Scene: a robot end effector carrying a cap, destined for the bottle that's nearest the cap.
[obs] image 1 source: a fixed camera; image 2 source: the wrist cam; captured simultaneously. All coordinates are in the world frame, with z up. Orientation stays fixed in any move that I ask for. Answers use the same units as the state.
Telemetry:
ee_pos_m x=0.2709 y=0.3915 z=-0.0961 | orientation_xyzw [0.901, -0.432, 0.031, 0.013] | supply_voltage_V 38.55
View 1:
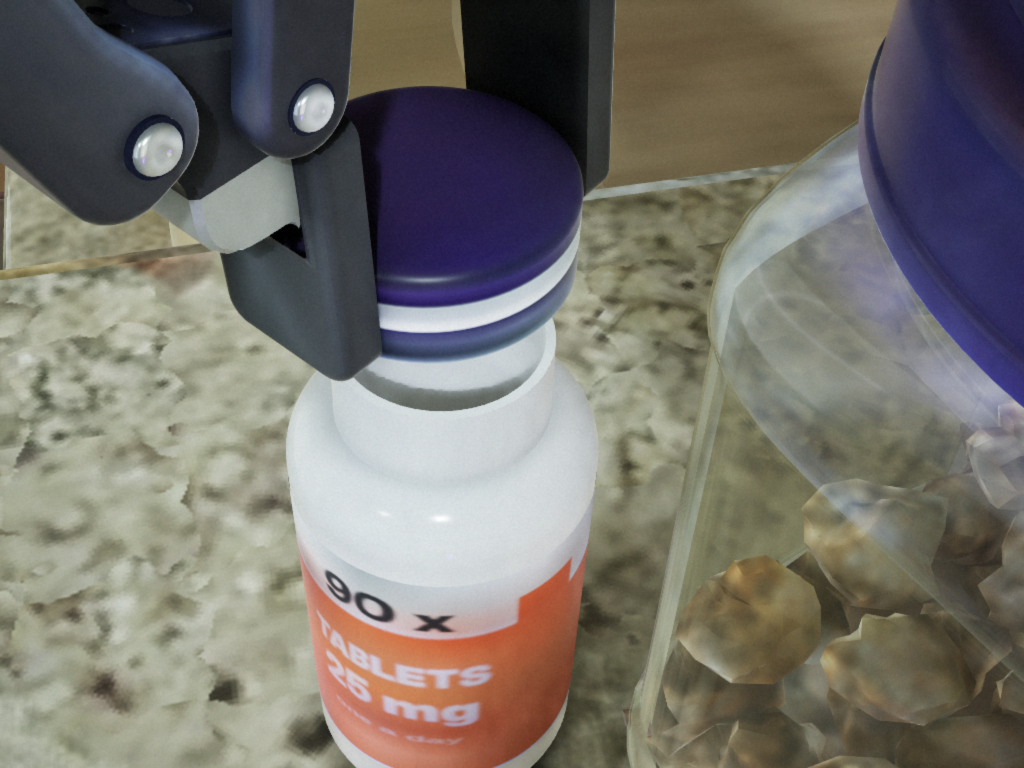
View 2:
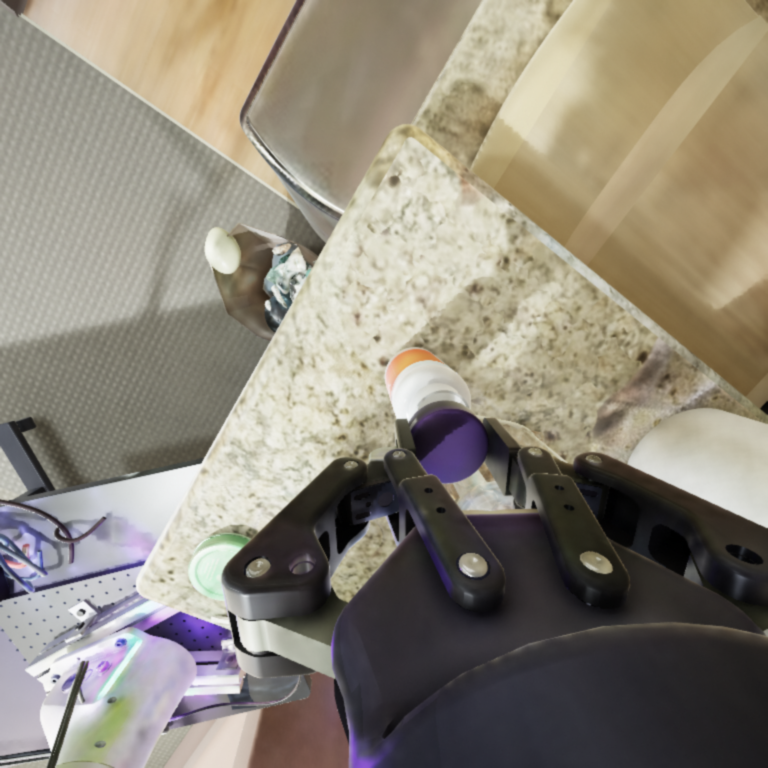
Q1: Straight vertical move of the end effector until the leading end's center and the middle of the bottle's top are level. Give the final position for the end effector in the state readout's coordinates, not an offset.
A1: x=0.2709 y=0.3915 z=-0.1151
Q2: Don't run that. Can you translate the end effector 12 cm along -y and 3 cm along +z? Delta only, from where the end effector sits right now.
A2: x=0.0000 y=-0.1200 z=0.0300
